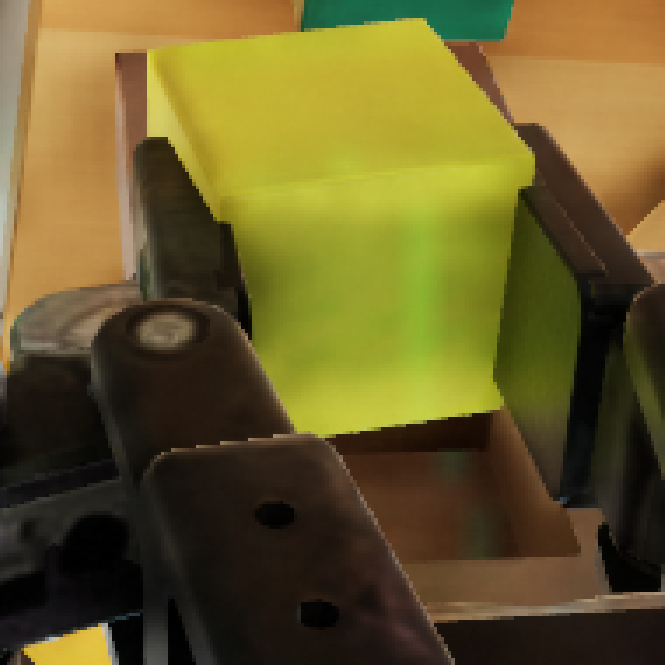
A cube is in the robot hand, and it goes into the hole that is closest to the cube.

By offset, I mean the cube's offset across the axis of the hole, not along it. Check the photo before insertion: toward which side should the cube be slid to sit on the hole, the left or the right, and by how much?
The right, 8 mm

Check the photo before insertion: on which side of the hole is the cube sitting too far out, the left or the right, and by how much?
The left, 8 mm

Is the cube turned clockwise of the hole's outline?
No.

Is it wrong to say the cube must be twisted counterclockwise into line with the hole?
Yes

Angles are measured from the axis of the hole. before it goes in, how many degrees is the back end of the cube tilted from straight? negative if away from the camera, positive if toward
-2°

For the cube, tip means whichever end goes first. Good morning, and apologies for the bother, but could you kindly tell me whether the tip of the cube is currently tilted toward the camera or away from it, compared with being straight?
Toward

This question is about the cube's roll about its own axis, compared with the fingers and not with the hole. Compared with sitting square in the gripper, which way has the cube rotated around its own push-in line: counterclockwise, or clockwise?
It has rotated counterclockwise, by 9 degrees.

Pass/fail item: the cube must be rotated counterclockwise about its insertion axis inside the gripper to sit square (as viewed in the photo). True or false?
False

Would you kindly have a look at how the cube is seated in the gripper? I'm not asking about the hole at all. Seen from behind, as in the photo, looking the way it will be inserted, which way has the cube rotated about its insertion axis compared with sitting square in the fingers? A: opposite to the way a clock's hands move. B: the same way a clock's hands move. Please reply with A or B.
A
